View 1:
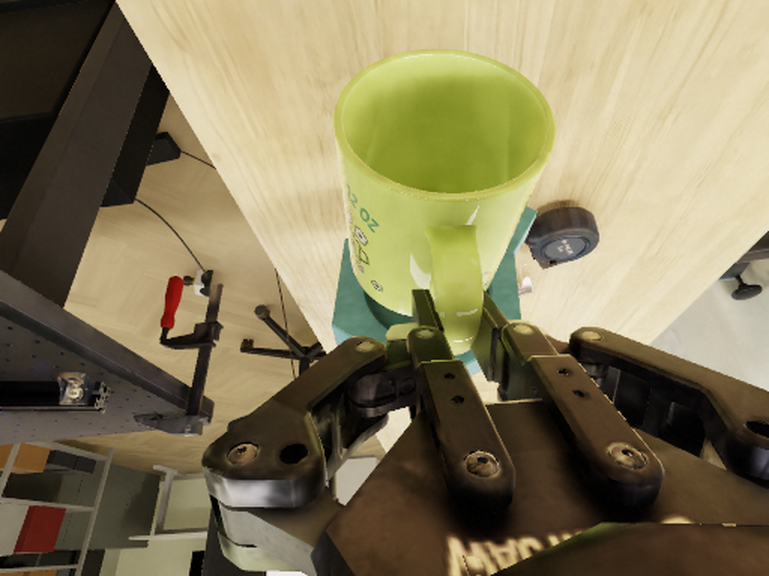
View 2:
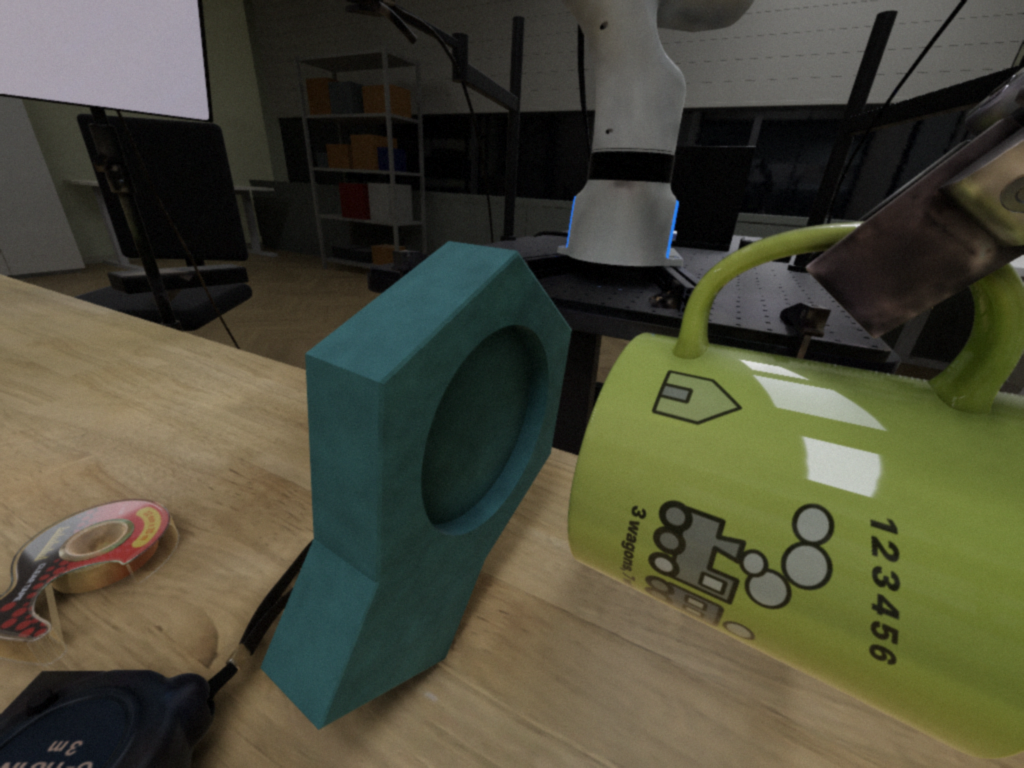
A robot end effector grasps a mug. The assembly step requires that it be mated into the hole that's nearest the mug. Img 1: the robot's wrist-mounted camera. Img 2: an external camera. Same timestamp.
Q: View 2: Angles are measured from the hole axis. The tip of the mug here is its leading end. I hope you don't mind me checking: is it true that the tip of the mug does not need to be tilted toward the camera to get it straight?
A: No
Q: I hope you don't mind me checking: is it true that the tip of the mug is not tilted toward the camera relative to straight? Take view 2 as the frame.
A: Yes
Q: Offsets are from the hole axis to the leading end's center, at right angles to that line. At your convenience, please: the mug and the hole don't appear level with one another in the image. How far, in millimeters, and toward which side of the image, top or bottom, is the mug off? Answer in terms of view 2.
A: Toward the top, 10.9 mm
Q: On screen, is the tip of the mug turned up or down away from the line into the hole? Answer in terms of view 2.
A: down
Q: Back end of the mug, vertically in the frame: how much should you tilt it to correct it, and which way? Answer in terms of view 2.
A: 2°, down
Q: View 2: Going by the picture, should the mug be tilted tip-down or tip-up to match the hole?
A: tip-up
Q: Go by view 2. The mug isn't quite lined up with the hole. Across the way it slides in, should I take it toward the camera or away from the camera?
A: toward
